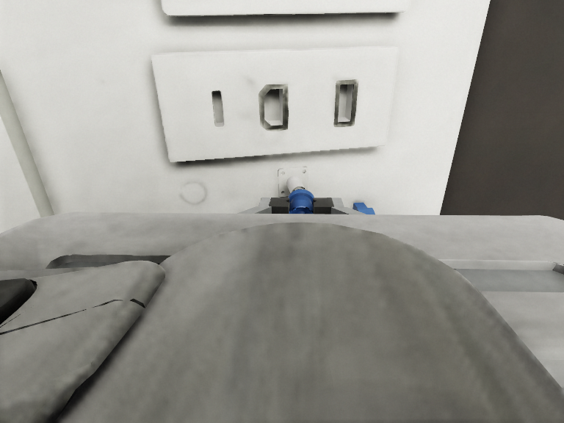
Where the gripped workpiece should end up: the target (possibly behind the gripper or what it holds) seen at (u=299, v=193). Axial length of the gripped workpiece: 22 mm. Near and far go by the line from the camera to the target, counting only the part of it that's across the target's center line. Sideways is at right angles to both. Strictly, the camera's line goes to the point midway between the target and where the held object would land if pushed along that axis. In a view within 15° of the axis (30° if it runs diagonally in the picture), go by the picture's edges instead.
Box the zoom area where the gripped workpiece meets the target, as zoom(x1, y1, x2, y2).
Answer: zoom(260, 170, 360, 270)
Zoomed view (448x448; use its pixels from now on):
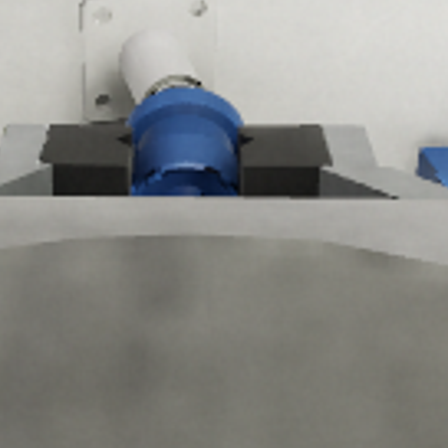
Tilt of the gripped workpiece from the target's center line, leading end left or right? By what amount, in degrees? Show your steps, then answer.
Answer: Leading end at (184, 134)
10 mm back along its center line: (184, 184)
If it were straight, that would be at (204, 173)
The difference has a component of 22.6 px left
At about 8.65 px/mm, that's 22.6 / 8.65 = 2.6 mm
Its tail end leans asin(2.6 / 10) = 15° that way, so its leading end points right
Answer: Right, 15 degrees
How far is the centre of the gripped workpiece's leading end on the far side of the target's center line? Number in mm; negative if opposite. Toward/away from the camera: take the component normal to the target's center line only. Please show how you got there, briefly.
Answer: Leading end at (184, 134), target at (176, 107)
Gap along the axis ≈ 2.5 mm
Pushed straight on, it lands at (180, 125)
Its miss has a component of 17.5 px farther from the camera
Scale that way ≈ 7.09 px/mm
Offset = 17.5 / 7.09 = 2.5 mm
Answer: +2.5
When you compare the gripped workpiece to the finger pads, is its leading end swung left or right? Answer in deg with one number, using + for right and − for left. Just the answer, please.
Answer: 0
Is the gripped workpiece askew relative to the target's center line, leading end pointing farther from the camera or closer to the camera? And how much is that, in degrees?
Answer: Closer, 2 degrees
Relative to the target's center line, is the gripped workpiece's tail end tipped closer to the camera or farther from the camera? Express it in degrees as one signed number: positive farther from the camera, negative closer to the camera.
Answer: +2
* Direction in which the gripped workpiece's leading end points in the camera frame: [0.04, -0.61, 0.79]
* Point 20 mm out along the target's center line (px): (216, 186)
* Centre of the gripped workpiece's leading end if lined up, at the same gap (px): (180, 116)
